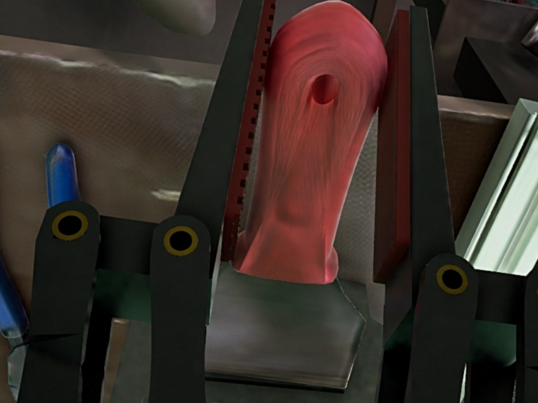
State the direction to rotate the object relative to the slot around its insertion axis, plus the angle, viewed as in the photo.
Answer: counterclockwise, 2°
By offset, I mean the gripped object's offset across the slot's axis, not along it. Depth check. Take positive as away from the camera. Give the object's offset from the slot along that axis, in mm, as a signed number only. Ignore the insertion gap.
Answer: +2.9
